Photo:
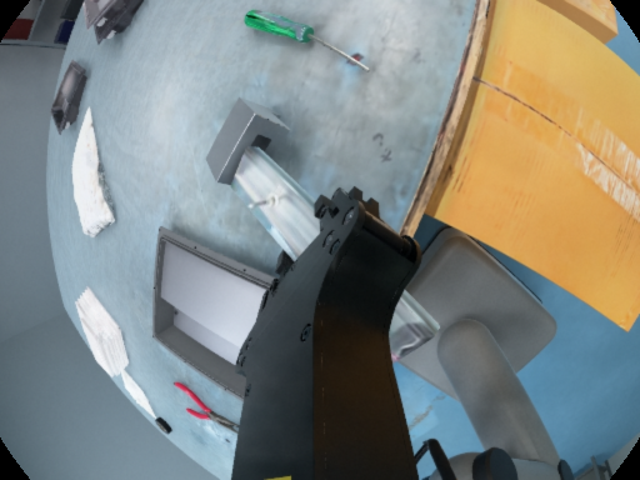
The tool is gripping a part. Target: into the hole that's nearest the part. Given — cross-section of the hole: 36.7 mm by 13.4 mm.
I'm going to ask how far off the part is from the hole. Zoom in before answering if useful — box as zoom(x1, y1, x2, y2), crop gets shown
zoom(170, 110, 350, 290)
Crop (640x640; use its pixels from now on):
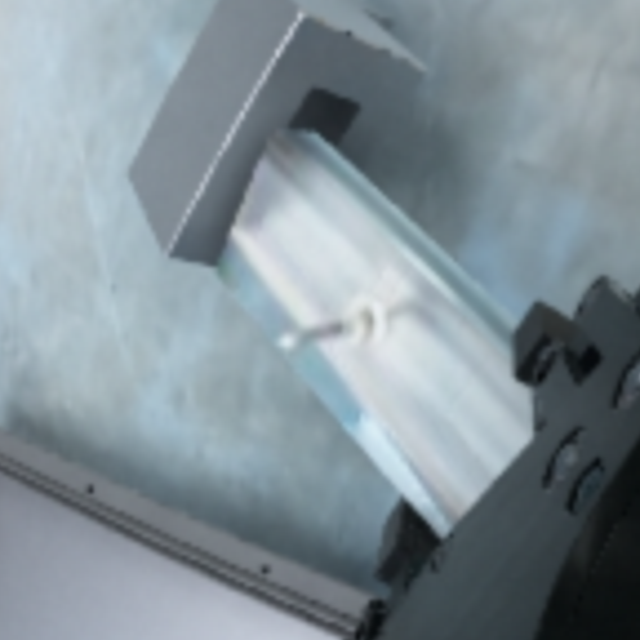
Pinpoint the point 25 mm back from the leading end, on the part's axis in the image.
(323, 266)
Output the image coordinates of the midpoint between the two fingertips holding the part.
(500, 449)
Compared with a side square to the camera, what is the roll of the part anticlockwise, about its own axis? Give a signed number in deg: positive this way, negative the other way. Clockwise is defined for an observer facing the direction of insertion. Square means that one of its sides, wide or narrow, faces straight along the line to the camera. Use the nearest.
31
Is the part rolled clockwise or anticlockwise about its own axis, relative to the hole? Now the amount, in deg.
6° anticlockwise
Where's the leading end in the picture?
(262, 201)
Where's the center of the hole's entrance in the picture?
(293, 168)
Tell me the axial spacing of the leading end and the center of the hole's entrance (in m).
0.002
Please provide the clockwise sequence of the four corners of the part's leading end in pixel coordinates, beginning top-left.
(273, 124), (318, 132), (254, 272), (210, 270)
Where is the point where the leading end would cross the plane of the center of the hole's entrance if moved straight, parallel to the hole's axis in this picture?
(259, 196)
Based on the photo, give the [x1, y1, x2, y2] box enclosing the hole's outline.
[226, 84, 362, 245]
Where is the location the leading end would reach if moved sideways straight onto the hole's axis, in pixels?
(296, 173)
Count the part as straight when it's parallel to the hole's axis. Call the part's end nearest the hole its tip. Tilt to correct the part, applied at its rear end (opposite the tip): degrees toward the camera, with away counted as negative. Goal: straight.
5°
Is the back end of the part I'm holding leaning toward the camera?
No.
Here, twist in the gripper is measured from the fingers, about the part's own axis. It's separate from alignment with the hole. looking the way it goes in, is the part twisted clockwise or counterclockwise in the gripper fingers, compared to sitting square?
counterclockwise
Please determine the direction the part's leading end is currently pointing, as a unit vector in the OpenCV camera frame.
[-0.64, -0.66, 0.39]
